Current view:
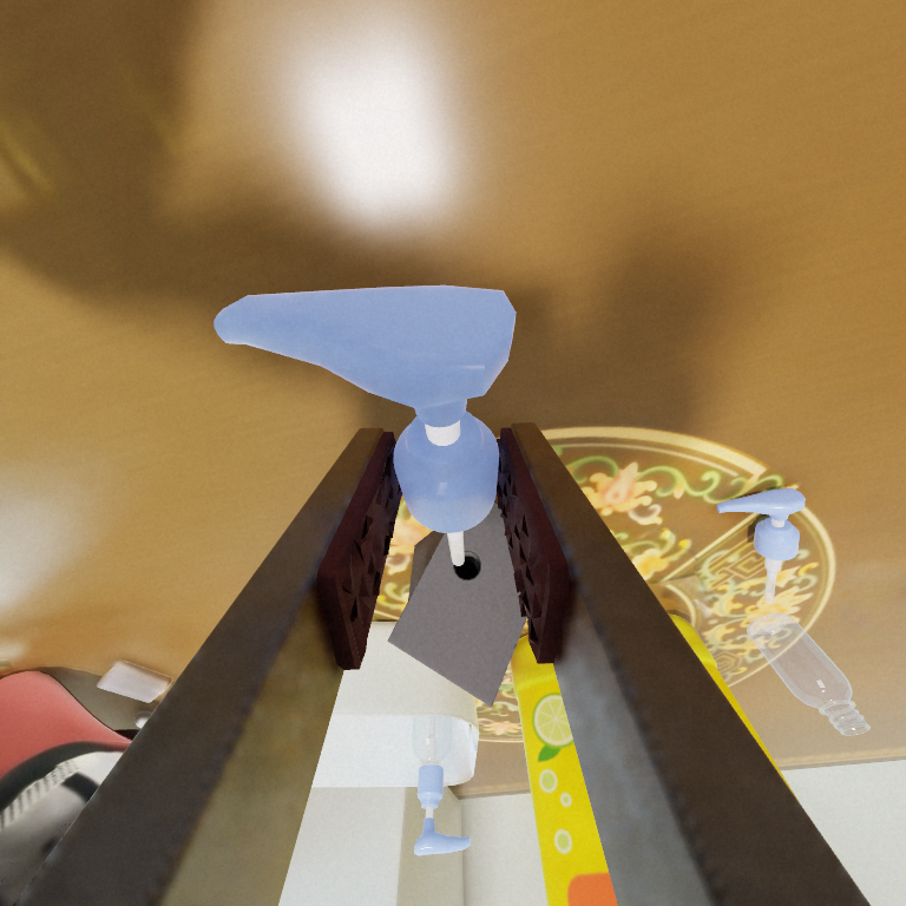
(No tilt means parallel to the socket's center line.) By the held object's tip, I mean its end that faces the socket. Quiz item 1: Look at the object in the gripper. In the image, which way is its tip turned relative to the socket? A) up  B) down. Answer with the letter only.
B

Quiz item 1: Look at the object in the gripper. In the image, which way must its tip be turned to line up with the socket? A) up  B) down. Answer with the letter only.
A

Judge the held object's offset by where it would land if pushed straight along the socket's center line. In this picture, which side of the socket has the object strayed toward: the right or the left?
It has strayed toward the left.

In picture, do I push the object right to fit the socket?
Yes
